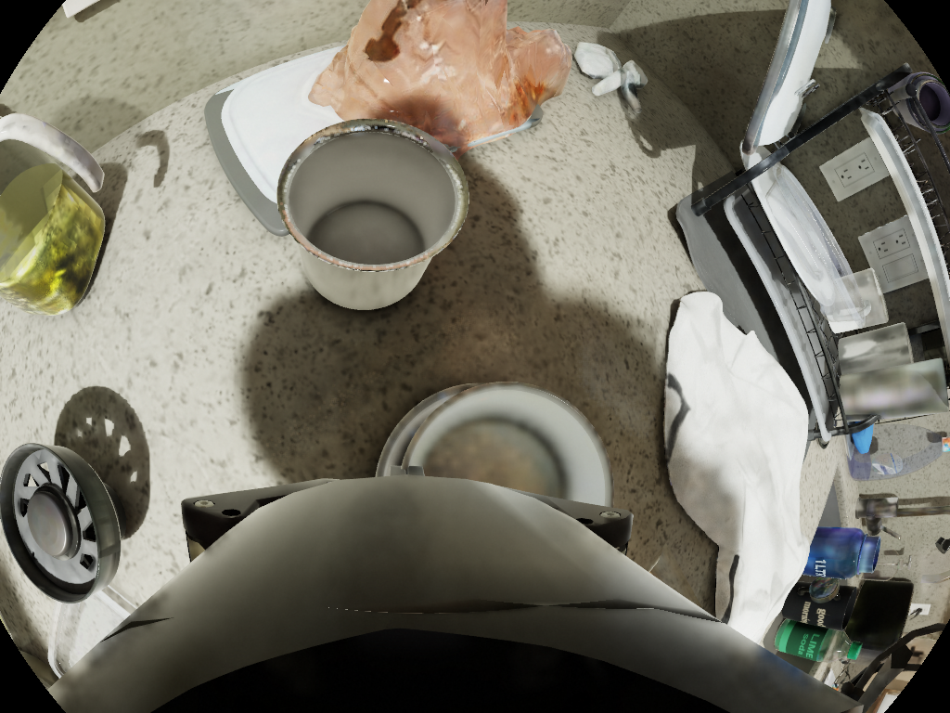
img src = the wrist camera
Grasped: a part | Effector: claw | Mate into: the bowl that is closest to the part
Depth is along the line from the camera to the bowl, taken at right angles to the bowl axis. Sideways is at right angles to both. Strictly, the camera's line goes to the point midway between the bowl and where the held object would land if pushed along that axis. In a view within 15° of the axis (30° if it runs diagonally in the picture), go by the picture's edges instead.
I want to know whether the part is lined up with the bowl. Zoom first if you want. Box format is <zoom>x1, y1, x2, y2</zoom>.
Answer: <zoom>340, 330, 660, 650</zoom>
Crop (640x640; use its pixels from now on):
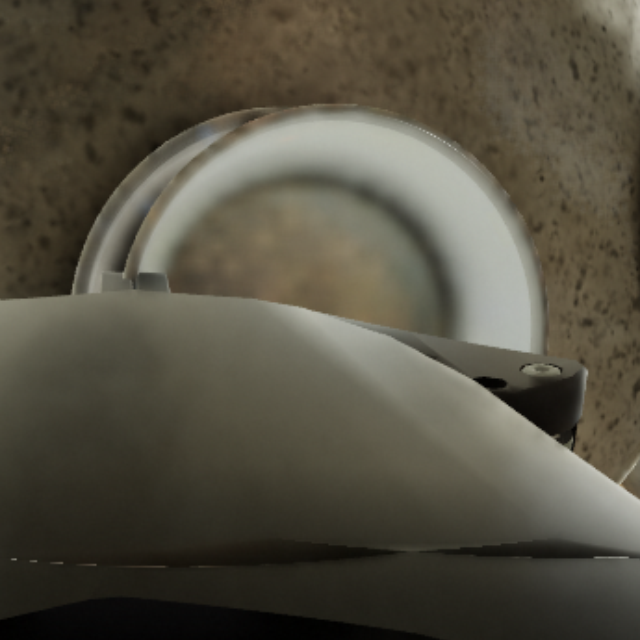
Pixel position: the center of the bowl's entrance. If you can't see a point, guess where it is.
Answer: (292, 321)
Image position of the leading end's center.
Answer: (305, 327)
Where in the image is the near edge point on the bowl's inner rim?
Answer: (97, 244)
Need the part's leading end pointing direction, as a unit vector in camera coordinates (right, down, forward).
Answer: [-0.24, 0.34, 0.91]
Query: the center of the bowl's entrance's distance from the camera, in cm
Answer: 23.3 cm
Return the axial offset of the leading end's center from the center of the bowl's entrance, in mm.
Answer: 11.8 mm
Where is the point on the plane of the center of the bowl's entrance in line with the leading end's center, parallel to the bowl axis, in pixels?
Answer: (290, 321)
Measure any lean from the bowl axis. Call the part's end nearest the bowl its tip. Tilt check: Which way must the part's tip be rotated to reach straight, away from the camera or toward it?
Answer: The tip must be rotated 8° toward the camera.
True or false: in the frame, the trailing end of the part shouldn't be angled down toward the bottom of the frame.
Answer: False
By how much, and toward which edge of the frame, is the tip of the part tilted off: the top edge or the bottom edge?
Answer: 5° toward the bottom edge
